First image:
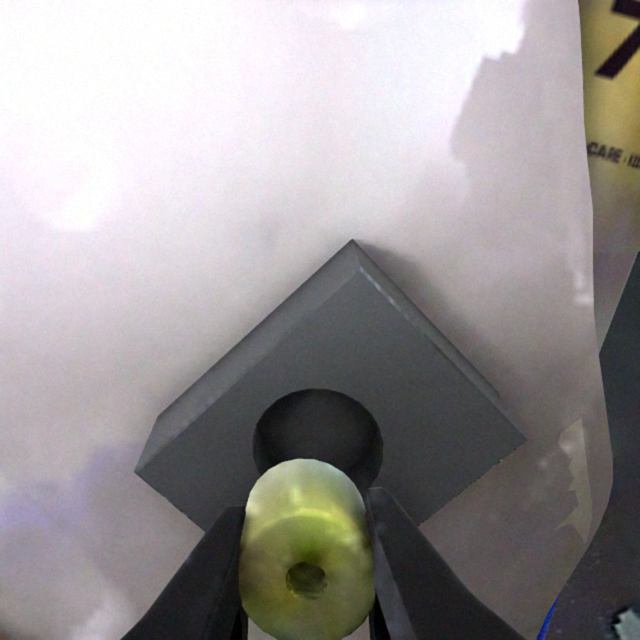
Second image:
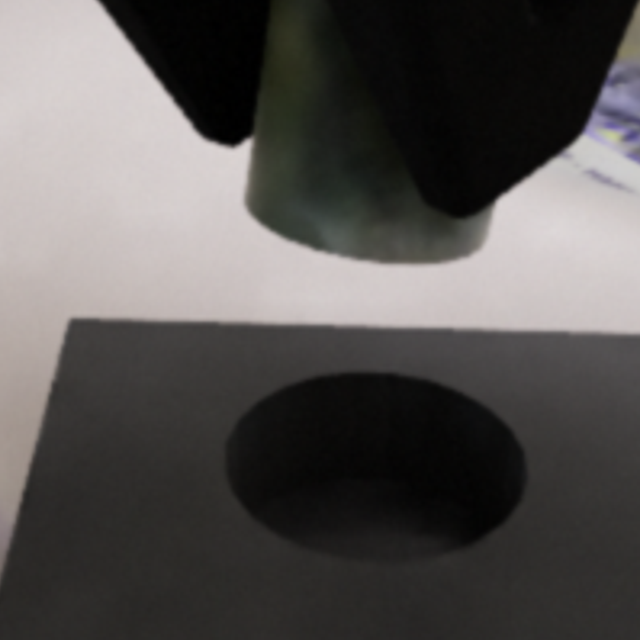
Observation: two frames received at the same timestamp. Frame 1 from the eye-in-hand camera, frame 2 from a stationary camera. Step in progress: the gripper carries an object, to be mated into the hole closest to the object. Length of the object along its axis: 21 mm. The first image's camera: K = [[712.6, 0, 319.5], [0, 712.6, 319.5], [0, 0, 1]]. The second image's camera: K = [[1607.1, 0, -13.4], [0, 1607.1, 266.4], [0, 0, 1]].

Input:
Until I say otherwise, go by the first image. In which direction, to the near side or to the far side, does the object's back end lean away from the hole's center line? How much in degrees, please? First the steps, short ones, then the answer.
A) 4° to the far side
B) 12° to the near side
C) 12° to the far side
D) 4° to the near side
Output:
If it were straight, the object would be seen about 34° from end-on
It's seen about 22° from end-on
Its back end leans 34 - 22 = 12° to the near side, so its leading end points to the far side
Final answer: B
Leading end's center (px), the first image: [306, 517]
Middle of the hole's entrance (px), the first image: [318, 449]
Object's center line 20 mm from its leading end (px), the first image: [306, 574]
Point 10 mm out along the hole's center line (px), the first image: [319, 477]
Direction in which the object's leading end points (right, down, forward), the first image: [-0.02, -0.12, 0.99]
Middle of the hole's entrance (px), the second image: [372, 459]
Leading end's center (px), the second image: [363, 214]
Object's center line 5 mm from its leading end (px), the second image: [375, 156]
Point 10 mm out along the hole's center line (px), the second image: [376, 363]
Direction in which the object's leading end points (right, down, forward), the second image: [-0.08, 0.91, 0.40]
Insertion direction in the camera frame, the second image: [0.09, 0.86, 0.51]
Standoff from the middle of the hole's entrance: 23.1 mm
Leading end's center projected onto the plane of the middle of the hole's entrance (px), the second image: [355, 445]
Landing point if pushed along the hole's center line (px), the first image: [306, 448]
